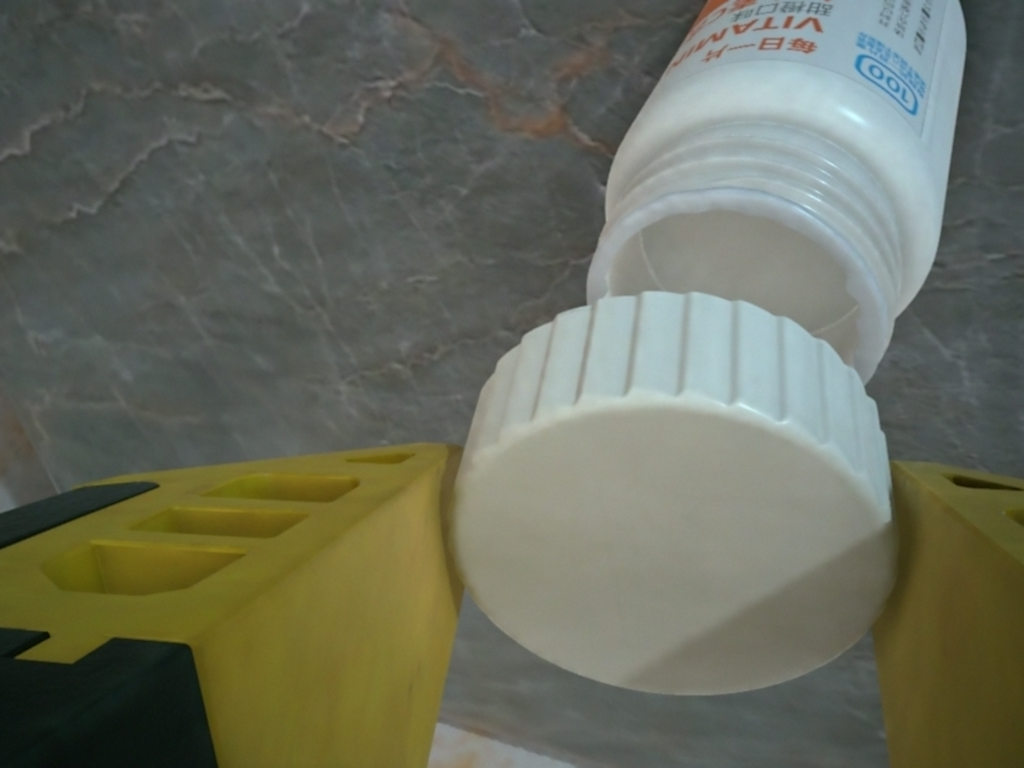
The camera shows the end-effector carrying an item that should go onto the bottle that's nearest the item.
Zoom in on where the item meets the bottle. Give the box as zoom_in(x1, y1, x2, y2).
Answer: zoom_in(404, 110, 1024, 730)
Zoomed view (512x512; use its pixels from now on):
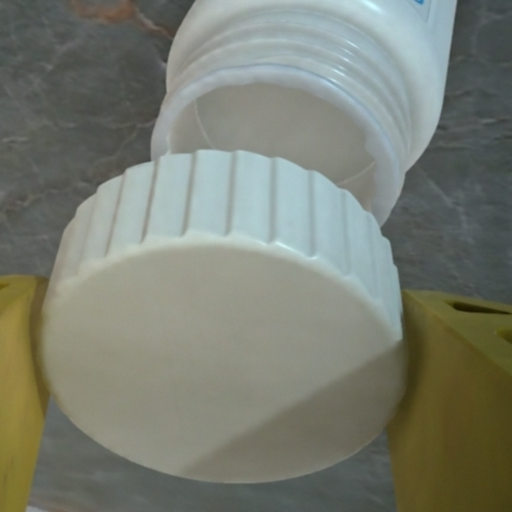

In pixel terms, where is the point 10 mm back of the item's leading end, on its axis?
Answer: (216, 346)

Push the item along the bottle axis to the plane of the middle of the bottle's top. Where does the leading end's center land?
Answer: (261, 174)

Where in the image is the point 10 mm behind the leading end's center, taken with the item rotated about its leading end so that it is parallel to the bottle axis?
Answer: (199, 346)

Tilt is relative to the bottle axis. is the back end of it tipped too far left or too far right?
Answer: right

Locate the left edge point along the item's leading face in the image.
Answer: (58, 251)

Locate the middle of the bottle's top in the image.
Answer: (266, 177)

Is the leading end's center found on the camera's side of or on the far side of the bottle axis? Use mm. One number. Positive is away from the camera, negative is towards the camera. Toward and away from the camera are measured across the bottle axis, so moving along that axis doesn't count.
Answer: -0.2

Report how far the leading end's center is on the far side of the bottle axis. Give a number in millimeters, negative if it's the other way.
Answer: -0.2

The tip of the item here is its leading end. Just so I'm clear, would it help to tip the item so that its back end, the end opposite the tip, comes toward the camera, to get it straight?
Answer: No

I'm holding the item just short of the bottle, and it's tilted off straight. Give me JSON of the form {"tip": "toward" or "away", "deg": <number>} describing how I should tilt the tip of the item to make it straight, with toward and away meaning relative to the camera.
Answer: {"tip": "toward", "deg": 5.1}
